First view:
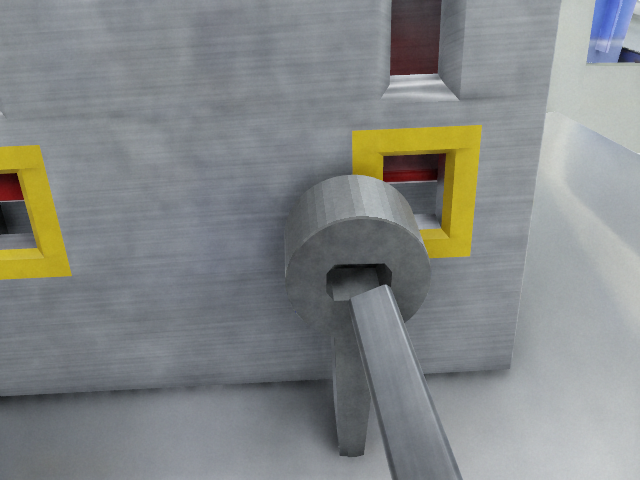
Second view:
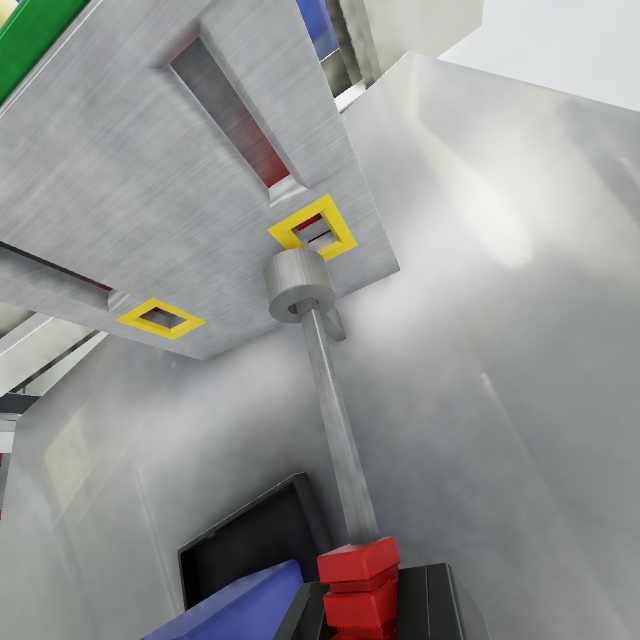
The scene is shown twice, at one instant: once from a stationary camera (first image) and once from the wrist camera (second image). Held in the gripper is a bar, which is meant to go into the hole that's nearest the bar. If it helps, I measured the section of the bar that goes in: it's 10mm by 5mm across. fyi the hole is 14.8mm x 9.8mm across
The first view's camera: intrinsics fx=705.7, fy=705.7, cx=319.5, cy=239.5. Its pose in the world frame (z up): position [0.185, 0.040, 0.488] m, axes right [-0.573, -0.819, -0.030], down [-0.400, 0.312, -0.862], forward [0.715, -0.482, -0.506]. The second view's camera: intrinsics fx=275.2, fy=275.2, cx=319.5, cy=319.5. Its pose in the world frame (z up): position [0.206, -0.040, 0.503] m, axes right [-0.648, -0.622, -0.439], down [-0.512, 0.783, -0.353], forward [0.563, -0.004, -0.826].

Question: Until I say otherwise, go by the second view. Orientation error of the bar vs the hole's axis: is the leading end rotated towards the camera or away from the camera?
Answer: Away
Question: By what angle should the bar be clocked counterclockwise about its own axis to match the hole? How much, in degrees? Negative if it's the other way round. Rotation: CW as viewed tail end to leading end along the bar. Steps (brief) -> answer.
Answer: Across its leading end, its midline runs from [302, 320] to [316, 308]
Matched to the hole, that would run from [300, 318] to [318, 309]
So it's rolled about 22° counterclockwise
Final answer: -22
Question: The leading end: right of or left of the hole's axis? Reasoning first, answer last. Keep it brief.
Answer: Leading end at [309, 314], hole at [303, 305]
Gap along the axis ≈ 5.4 mm
Pushed straight in, it lands at [307, 304]
Its miss has a component of 4.1 px right
Scale that way ≈ 2.07 px/mm
Offset = 4.1 / 2.07 = 2.0 mm
Final answer: Right
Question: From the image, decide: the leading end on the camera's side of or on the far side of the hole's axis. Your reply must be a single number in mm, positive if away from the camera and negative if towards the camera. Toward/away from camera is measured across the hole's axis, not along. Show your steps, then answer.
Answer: The second view: leading end at [309, 314], hole at [303, 305]
The first view: leading end at [370, 297], hole at [359, 282]
Let g be the gap along the axis, d the offset away from the second view's camera, and s the offset to the right in the second view
s ≈ 2.0 mm
In the second view it looks 4.5 mm out along the axis: 0.84 g + 0.54 d = 4.5
In the first view it looks 1.8 mm across the axis (right is positive): -0.51 d + 0.86 s = 1.8
Solving: g = 5.5 mm, d = -0.2 mm
Final answer: -0.2
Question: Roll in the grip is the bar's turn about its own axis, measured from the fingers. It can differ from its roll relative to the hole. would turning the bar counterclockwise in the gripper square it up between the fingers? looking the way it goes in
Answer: no
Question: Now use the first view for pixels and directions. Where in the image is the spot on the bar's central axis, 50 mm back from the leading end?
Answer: [420, 457]
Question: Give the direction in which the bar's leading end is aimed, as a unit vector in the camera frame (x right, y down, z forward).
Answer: [-0.09, -0.42, 0.90]
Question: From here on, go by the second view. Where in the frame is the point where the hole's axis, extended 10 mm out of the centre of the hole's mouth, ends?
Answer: [307, 323]
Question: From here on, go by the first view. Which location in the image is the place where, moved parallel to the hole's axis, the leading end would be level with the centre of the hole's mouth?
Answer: [367, 283]
